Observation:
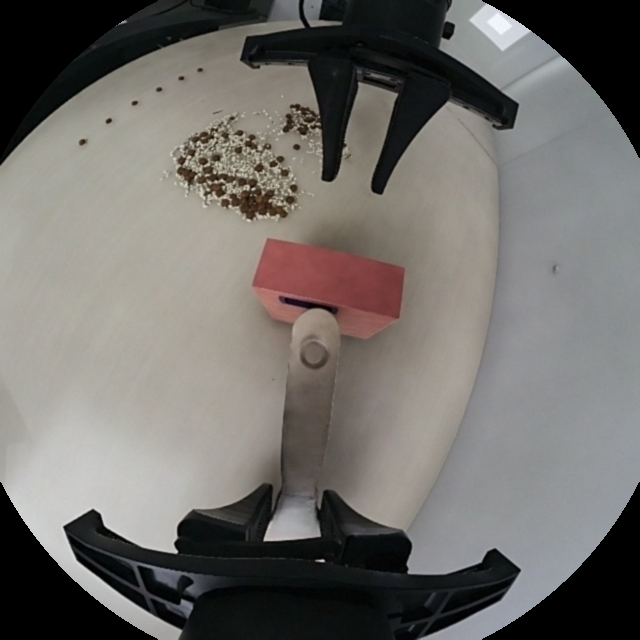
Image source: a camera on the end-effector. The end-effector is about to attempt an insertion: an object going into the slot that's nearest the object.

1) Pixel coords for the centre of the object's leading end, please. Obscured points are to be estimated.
(319,308)
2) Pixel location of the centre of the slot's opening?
(308,305)
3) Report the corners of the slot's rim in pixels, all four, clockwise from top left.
(283,297), (332,307), (330,313), (285,303)
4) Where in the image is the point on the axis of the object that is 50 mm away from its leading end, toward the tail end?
(308,406)
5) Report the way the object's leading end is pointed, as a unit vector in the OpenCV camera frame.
[0.11, -0.99, 0.12]
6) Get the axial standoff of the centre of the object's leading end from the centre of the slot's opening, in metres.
0.0026 m
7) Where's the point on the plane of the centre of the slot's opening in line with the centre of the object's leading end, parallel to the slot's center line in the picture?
(320,303)
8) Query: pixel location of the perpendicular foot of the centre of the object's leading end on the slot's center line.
(307,309)
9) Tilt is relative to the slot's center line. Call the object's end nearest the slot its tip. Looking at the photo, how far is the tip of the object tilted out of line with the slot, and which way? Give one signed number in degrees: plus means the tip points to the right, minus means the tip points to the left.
-6°
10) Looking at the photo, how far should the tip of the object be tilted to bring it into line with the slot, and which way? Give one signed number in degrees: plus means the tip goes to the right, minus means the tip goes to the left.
6°
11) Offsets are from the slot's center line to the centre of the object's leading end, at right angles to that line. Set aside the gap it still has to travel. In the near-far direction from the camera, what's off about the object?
It's too near the camera.
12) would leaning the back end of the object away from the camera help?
no
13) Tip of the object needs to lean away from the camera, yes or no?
Yes
